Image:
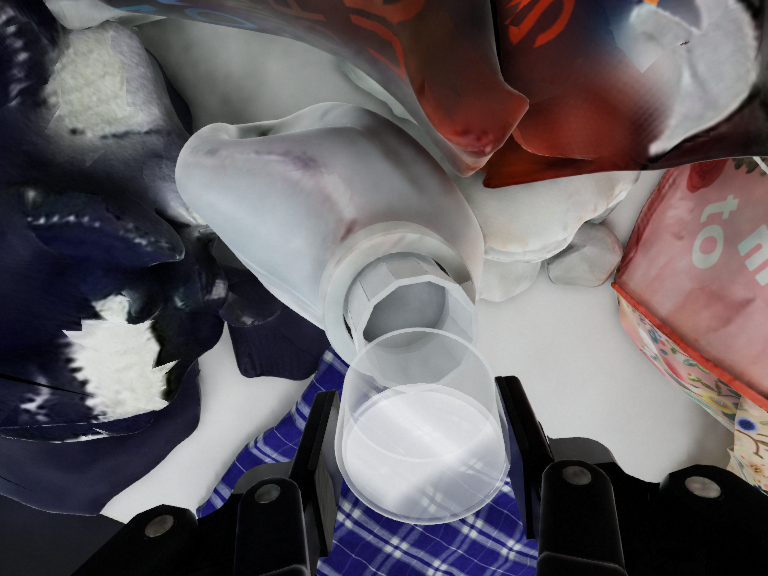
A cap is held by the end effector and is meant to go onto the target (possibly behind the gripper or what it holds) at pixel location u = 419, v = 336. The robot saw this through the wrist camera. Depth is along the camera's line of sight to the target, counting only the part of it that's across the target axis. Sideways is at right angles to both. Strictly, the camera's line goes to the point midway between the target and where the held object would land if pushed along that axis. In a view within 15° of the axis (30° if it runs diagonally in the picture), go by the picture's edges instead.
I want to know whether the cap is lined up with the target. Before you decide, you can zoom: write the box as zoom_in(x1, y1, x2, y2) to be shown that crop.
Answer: zoom_in(230, 190, 600, 560)
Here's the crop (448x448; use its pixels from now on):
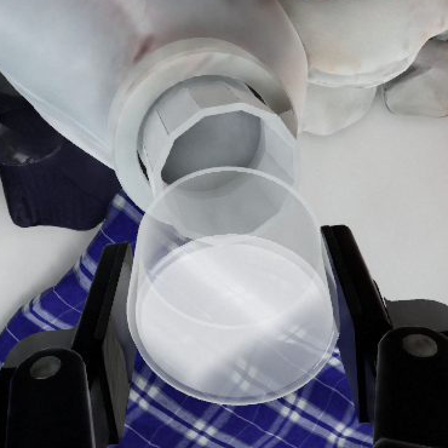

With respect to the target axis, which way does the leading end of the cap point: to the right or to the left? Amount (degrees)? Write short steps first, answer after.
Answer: Leading end at (229, 251)
20 mm back along its center line: (231, 304)
If it were straight, that would be at (253, 300)
The difference has a component of 21.2 px to the left
At about 4.73 px/mm, that's 21.2 / 4.73 = 4.5 mm
Its rear end leans asin(4.5 / 20) = 13° that way, so its leading end points to the right
Answer: 13° right

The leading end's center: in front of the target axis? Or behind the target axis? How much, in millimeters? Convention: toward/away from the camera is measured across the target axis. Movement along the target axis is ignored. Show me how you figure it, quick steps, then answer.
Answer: Leading end at (229, 251), target at (229, 176)
Gap along the axis ≈ 11.8 mm
Pushed straight on, it lands at (218, 228)
Its miss has a component of 39.7 px away from the viewer
Scale that way ≈ 3.37 px/mm
Offset = 39.7 / 3.37 = 11.8 mm
Answer: 11.8 mm behind
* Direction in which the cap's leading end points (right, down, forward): [0.05, -0.33, 0.94]
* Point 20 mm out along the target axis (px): (251, 211)
